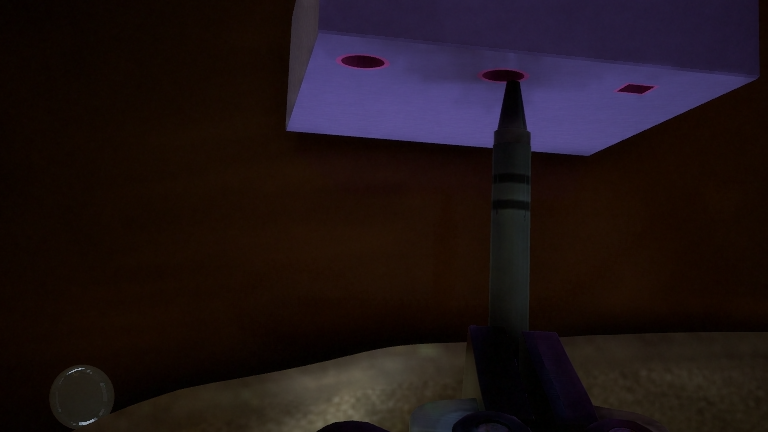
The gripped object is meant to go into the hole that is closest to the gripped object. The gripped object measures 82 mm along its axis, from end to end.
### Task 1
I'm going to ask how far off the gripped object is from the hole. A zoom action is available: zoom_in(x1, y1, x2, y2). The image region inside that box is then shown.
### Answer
zoom_in(410, 30, 620, 240)
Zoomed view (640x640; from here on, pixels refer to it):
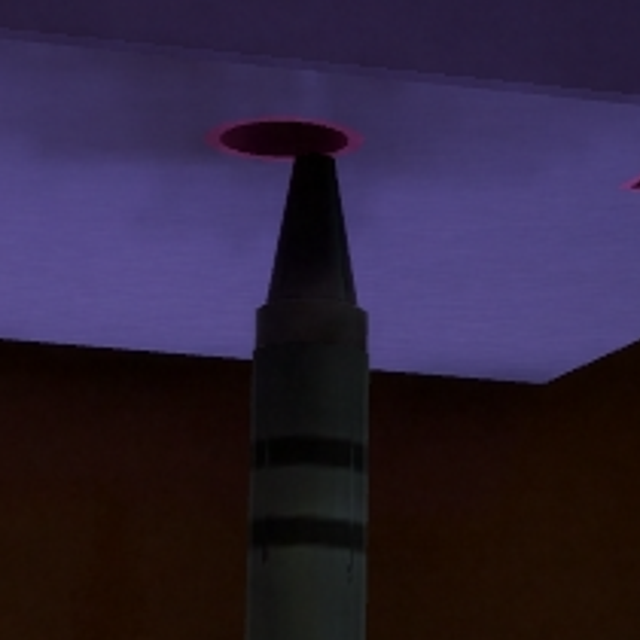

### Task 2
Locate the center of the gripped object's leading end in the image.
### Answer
x=314, y=152

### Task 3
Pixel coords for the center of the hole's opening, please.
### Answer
x=284, y=140

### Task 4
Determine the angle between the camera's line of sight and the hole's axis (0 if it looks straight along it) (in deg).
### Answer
73°

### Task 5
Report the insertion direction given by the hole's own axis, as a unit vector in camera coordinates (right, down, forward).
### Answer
[0.04, -0.99, 0.13]

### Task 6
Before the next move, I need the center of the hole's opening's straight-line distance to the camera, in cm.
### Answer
18.8 cm

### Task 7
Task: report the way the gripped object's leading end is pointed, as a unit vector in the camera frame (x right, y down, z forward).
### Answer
[0.05, -0.97, 0.22]

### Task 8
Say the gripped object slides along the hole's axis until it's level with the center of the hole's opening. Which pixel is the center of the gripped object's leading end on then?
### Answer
x=315, y=144

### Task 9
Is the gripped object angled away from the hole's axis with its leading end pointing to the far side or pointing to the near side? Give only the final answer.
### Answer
Far side

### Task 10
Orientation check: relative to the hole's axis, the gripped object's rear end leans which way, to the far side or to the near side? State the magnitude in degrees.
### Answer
Near side, 5°

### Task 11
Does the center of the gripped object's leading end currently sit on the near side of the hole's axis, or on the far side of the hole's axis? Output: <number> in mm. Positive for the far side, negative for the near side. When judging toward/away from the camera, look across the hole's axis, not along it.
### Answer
1

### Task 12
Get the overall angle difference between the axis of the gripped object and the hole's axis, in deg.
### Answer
5°
